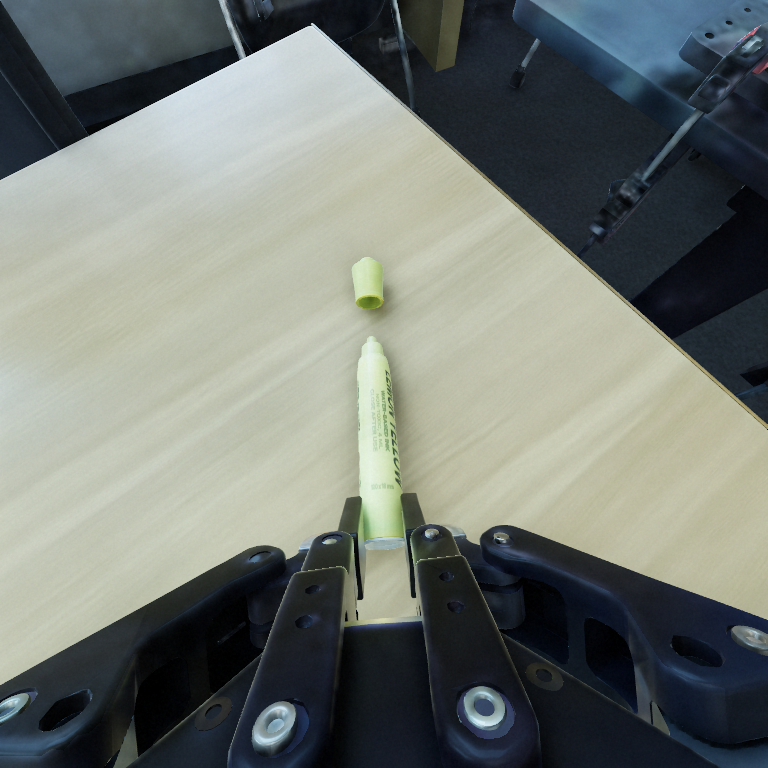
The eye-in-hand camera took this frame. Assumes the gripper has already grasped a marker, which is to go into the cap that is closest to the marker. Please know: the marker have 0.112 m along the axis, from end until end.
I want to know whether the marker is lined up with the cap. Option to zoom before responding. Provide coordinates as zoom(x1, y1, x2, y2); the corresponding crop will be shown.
zoom(300, 270, 450, 420)
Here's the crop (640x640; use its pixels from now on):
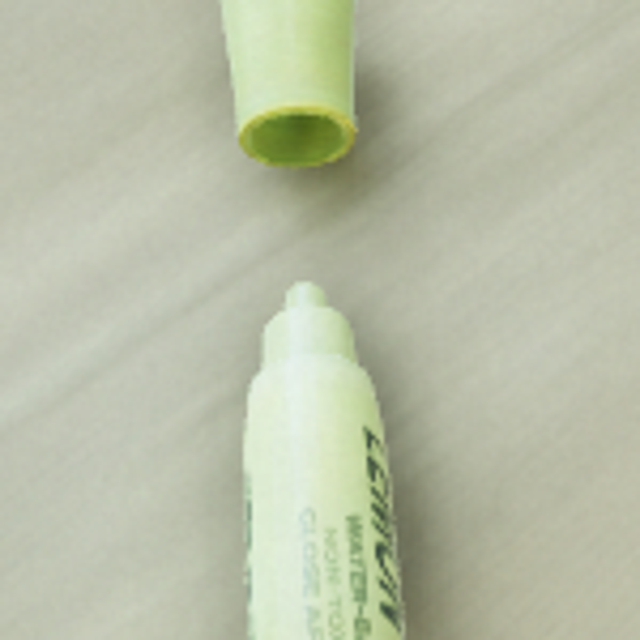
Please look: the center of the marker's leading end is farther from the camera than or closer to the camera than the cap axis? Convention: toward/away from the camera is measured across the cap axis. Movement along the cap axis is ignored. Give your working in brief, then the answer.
Leading end at [304, 285], cap at [297, 139]
Gap along the axis ≈ 17.4 mm
Pushed straight in, it lands at [297, 171]
Its miss has a component of 32.6 px farther from the camera
Scale that way ≈ 3.77 px/mm
Offset = 32.6 / 3.77 = 8.6 mm
Answer: Farther
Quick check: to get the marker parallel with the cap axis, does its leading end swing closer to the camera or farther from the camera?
Closer
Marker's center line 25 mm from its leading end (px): [313, 428]
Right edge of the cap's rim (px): [345, 136]
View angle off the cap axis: 59 degrees
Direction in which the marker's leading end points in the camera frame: [-0.07, -0.80, 0.59]
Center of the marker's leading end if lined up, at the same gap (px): [304, 256]
